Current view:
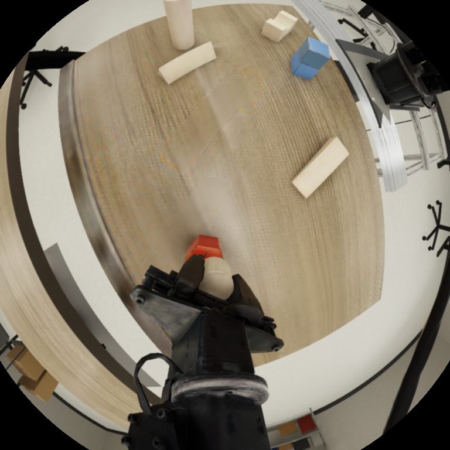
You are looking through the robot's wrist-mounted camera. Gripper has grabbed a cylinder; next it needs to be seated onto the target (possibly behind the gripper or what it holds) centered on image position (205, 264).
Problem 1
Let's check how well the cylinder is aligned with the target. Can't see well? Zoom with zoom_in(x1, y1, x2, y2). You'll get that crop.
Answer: zoom_in(160, 210, 280, 330)
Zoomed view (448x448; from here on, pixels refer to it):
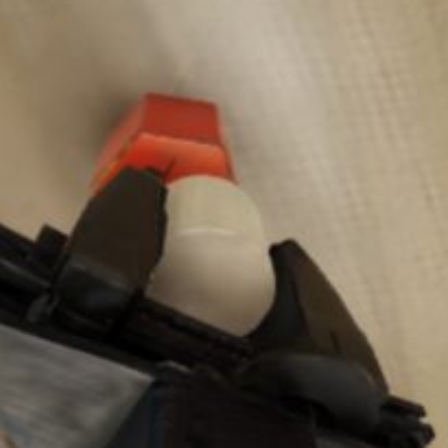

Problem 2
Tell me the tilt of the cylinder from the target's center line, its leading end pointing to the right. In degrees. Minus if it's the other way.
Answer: 0

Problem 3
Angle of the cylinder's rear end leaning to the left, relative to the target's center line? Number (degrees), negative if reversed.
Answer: 0

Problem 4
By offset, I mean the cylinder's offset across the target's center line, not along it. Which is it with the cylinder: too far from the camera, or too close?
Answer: Too far from the camera, 2 mm.

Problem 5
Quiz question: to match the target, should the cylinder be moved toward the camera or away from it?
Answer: Toward it
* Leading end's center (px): (200, 229)
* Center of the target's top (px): (168, 205)
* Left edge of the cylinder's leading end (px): (141, 229)
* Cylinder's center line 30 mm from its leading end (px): (205, 291)
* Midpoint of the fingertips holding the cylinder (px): (202, 243)
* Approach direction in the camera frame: [-0.09, -0.19, 0.98]
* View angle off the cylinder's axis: 26°
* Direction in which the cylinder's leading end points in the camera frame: [-0.09, -0.20, 0.98]
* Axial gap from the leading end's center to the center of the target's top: 10 mm
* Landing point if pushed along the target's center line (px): (199, 212)
